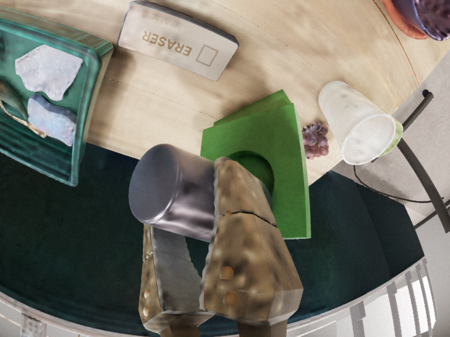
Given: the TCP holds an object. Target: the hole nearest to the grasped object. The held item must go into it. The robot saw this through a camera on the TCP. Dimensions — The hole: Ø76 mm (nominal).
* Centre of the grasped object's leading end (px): (236, 210)
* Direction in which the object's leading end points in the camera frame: [0.53, 0.32, 0.78]
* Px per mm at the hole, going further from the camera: 0.8
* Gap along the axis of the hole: 0.6 mm
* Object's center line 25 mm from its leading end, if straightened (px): (222, 205)
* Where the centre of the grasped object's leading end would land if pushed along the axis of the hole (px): (236, 210)

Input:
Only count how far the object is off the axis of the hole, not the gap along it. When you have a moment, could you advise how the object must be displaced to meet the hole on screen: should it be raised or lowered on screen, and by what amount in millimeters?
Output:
Raised, 24.0 mm

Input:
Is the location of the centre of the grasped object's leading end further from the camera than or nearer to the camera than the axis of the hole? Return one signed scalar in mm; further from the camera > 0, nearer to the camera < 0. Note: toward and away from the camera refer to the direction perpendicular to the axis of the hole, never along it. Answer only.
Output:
-10.0

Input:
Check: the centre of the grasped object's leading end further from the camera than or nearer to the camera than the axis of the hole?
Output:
Nearer
